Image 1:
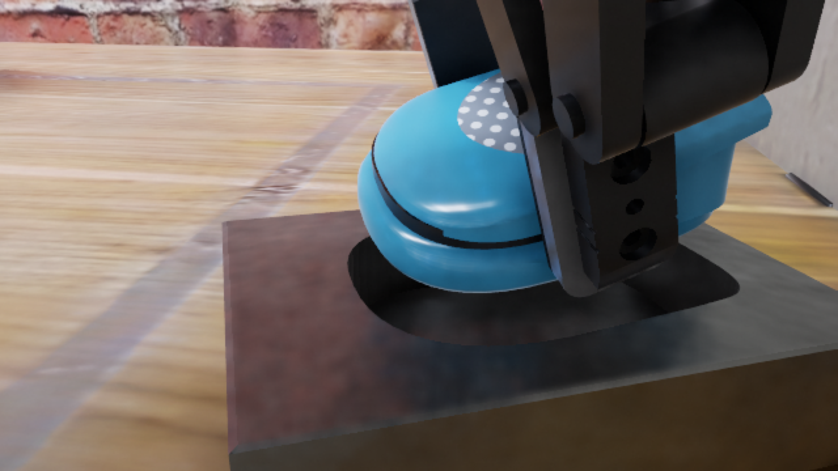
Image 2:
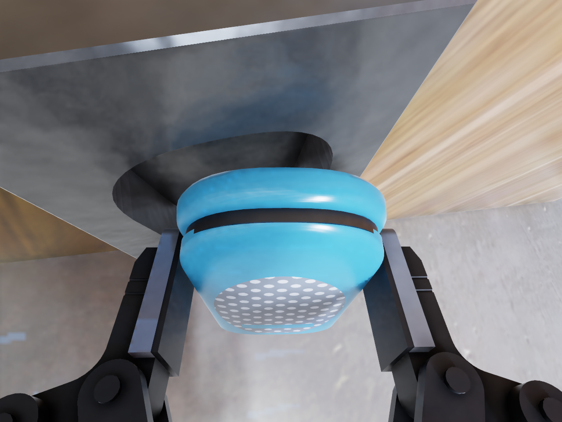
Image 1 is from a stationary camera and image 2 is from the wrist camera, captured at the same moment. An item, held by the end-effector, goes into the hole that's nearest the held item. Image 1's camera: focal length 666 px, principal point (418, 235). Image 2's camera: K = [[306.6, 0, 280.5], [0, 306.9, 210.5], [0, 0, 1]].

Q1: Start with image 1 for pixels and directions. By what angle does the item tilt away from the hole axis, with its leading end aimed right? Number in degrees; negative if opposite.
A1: 0
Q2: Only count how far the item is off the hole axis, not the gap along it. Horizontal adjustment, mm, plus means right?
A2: 1.6 mm
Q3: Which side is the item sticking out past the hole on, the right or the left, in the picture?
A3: left
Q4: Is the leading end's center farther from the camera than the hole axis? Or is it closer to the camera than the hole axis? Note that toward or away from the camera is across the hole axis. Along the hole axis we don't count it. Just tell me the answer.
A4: farther
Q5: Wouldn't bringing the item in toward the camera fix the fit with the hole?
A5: Yes
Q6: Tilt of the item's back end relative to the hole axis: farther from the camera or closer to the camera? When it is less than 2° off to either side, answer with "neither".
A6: closer
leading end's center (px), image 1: (527, 199)
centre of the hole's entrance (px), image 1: (530, 263)
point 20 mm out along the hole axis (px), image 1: (536, 172)
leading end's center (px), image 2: (279, 228)
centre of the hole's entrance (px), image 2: (235, 205)
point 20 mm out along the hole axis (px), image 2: (249, 264)
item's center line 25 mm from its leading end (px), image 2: (280, 306)
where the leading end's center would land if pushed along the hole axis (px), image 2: (271, 201)
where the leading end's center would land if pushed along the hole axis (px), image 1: (524, 240)
